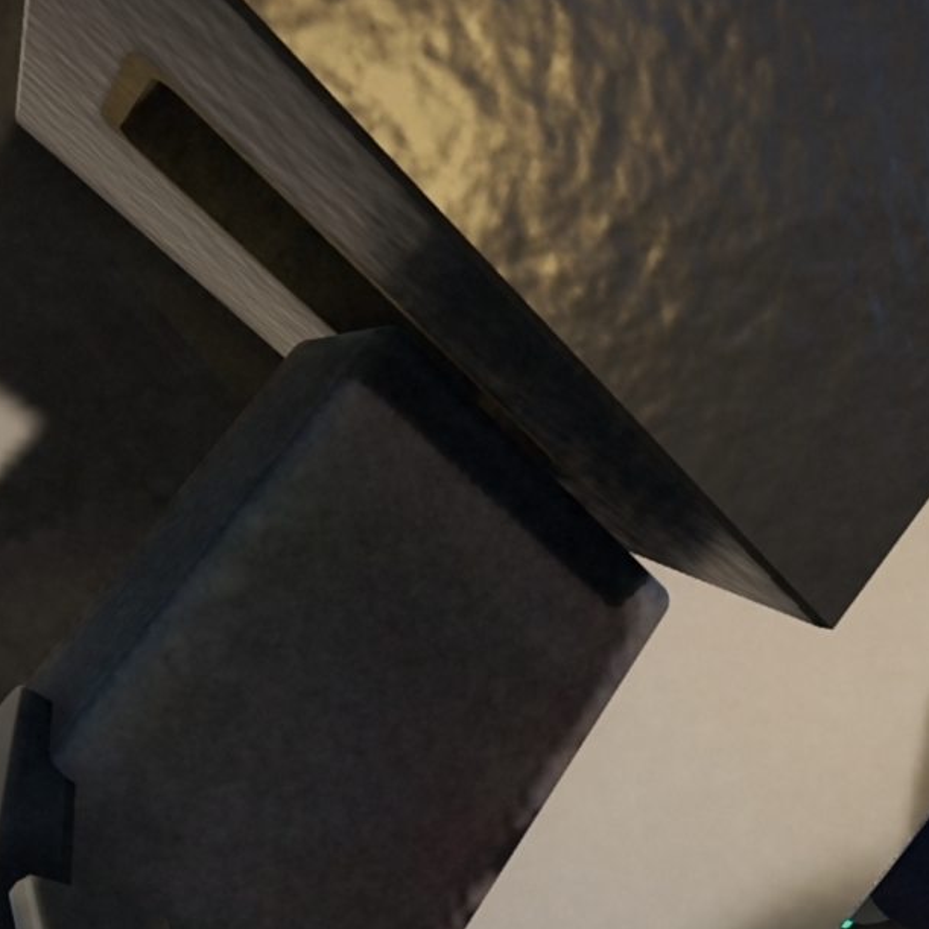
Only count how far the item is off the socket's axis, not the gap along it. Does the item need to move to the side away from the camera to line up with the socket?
No
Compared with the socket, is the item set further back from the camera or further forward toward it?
Further back
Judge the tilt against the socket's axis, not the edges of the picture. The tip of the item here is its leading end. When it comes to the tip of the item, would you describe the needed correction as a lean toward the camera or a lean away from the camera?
Toward
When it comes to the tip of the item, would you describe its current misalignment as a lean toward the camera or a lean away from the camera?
Away
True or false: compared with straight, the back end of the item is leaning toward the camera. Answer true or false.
true
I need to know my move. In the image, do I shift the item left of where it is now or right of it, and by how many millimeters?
Left of it, 26.3 mm
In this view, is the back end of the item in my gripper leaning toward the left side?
No
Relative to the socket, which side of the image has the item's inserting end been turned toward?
Left
